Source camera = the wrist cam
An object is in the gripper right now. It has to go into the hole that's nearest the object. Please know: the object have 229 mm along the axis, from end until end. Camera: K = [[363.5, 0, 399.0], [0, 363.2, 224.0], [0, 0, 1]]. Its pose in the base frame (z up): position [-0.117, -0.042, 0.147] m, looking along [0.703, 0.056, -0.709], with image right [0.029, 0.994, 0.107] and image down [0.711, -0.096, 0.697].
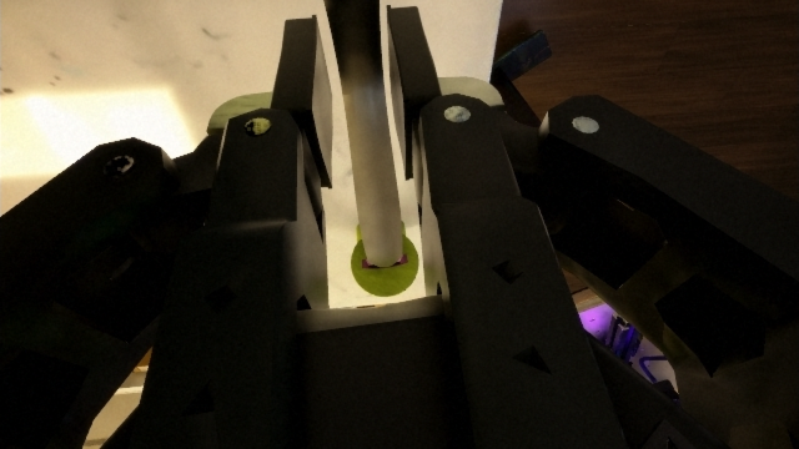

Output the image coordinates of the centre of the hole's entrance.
[384, 262]

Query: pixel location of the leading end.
[385, 264]

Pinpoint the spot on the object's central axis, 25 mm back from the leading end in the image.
[381, 235]

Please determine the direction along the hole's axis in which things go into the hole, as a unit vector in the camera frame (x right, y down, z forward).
[-0.04, 0.19, 0.98]

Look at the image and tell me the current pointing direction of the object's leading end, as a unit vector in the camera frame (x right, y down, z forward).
[0.04, 0.60, 0.80]

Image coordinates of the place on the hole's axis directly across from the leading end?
[385, 261]

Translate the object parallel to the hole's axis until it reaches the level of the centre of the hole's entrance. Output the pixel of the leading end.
[385, 265]

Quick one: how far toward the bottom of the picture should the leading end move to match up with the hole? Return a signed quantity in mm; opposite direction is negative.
-1.6

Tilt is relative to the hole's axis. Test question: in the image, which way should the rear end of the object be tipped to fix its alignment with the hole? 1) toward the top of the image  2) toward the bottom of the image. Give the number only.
2

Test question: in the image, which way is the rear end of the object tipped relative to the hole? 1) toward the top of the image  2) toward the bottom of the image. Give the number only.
1

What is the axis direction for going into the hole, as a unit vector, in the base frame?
[0.82, -0.01, -0.57]

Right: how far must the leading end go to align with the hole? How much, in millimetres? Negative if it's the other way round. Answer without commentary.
-0.4

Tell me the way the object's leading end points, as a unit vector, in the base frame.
[0.99, 0.02, -0.15]

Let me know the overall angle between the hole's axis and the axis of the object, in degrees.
25.9

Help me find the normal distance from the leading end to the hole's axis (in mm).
1.7
